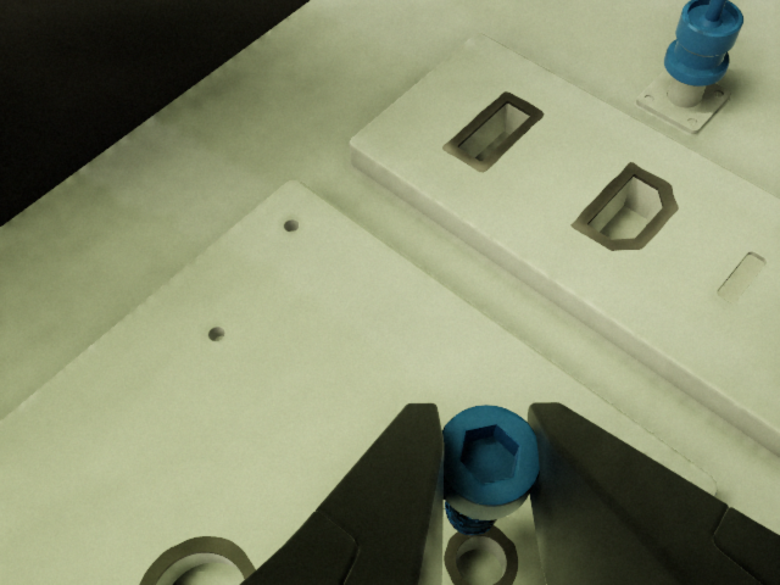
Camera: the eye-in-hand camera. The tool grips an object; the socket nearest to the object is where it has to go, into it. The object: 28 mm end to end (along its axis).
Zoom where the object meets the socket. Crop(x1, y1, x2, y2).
crop(350, 335, 600, 585)
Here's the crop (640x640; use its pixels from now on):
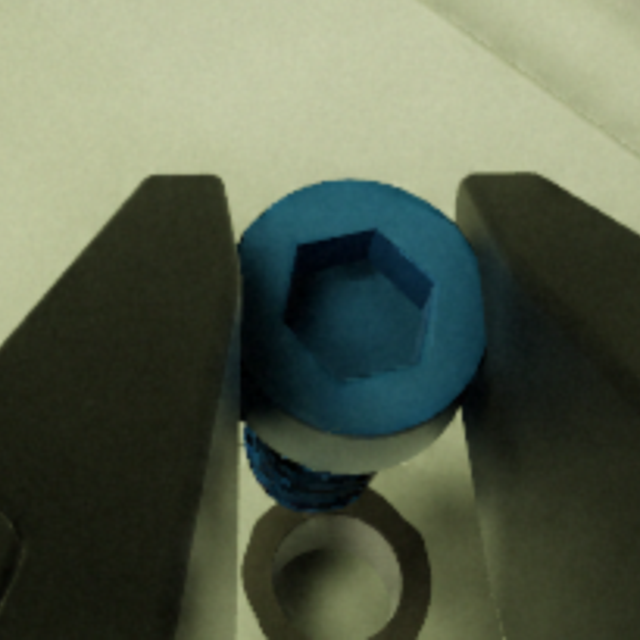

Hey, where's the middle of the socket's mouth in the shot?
(337, 577)

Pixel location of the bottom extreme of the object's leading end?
(315, 514)

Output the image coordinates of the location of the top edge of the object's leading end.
(308, 374)

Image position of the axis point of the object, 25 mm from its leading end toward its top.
(352, 321)

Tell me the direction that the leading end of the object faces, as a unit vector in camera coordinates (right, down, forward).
[0.01, 0.47, 0.88]

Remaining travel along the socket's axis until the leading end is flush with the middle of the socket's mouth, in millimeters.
Hard to tell when looking along the axis: roughly 16 to 32 mm. A look from the side would settle it.

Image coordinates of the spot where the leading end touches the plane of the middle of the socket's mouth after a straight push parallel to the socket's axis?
(298, 533)

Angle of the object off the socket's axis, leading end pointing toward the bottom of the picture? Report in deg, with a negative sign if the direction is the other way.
-3

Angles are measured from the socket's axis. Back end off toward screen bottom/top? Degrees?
Toward screen bottom, 3°

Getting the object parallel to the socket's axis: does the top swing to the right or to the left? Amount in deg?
left, 2°

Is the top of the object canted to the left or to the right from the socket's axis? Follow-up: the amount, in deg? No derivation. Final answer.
right, 2°

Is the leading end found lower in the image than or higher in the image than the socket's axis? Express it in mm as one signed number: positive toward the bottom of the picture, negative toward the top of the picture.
-3.0
